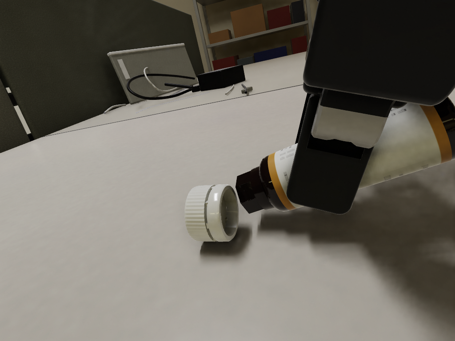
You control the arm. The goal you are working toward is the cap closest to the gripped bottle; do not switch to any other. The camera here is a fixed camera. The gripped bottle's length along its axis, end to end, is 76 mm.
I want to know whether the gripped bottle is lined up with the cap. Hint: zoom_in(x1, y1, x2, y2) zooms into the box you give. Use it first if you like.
zoom_in(170, 100, 410, 340)
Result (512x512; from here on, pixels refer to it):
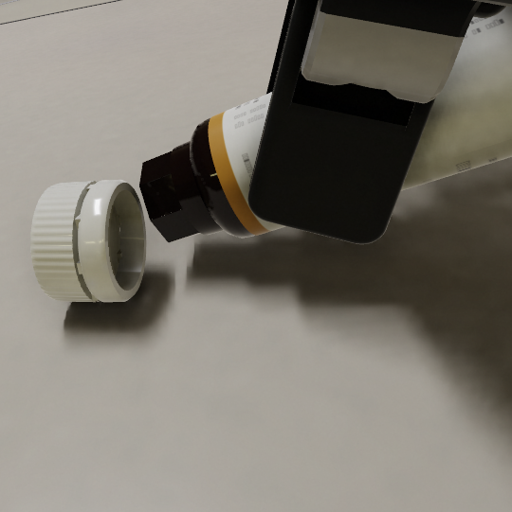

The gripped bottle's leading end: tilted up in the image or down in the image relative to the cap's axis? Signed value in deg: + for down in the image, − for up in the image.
15

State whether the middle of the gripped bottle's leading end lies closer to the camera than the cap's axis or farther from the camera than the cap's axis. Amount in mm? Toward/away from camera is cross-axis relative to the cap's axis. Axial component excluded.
Farther, 11.0 mm

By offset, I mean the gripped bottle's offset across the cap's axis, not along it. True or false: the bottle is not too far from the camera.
False

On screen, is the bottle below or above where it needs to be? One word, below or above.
above

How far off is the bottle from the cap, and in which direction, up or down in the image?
7.1 mm up

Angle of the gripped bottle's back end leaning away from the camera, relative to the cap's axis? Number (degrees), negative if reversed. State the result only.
-7

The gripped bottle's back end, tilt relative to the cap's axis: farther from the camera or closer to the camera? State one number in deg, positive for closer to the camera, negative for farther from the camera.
7

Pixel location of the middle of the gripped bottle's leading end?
(162, 201)

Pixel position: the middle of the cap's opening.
(127, 239)

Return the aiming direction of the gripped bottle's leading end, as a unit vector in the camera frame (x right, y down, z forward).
[-0.84, 0.35, 0.42]

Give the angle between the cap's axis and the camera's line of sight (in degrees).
69°

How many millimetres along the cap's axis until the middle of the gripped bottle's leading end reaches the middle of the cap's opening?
3.6 mm

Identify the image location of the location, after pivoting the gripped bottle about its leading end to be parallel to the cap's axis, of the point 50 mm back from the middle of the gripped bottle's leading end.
(438, 188)

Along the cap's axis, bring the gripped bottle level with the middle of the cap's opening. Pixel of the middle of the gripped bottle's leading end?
(145, 202)
